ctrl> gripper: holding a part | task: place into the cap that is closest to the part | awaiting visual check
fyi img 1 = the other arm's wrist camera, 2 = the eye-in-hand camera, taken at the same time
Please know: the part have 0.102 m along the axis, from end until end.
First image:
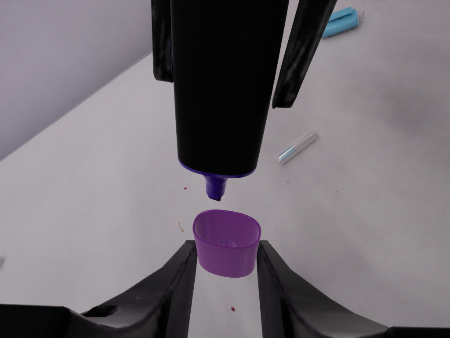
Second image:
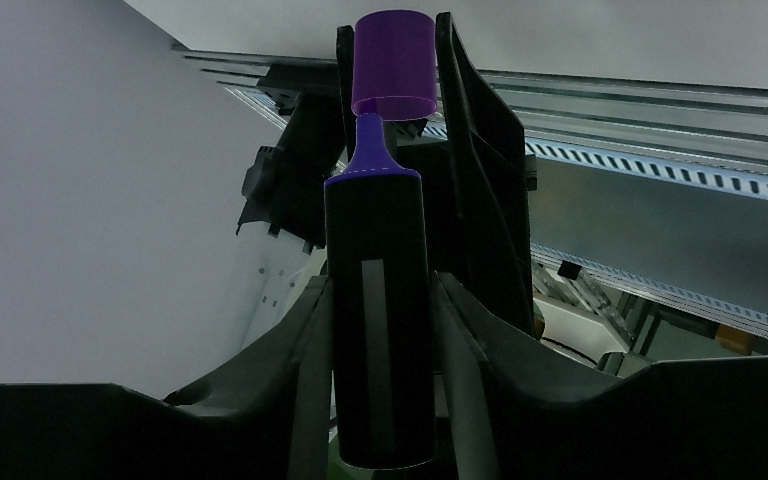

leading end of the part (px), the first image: x=214, y=199
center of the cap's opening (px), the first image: x=226, y=228
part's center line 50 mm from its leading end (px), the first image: x=222, y=103
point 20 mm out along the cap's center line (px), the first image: x=226, y=199
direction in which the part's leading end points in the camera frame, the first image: [-0.07, 0.63, 0.77]
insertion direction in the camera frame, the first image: [0.00, 0.64, 0.77]
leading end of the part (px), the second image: x=368, y=99
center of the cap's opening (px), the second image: x=394, y=109
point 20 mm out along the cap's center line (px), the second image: x=393, y=168
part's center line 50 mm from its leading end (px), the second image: x=377, y=263
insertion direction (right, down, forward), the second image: [0.01, -0.97, 0.26]
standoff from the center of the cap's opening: 2.2 mm
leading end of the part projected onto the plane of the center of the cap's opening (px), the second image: x=368, y=92
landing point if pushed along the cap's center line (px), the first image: x=215, y=202

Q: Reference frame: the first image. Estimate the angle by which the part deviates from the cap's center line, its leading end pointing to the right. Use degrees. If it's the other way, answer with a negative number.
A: -4.0

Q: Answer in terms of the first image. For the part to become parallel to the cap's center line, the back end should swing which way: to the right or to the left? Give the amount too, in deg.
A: left, 4.0°

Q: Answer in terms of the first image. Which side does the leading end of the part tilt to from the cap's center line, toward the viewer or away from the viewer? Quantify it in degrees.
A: away, 0.7°

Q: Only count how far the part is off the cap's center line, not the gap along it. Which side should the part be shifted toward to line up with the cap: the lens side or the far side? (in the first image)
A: the lens side

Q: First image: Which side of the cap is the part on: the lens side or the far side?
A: the far side

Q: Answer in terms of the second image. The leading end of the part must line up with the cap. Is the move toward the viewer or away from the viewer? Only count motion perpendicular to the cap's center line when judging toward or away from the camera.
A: away

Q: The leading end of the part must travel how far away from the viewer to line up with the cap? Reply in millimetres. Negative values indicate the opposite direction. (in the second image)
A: 10.0
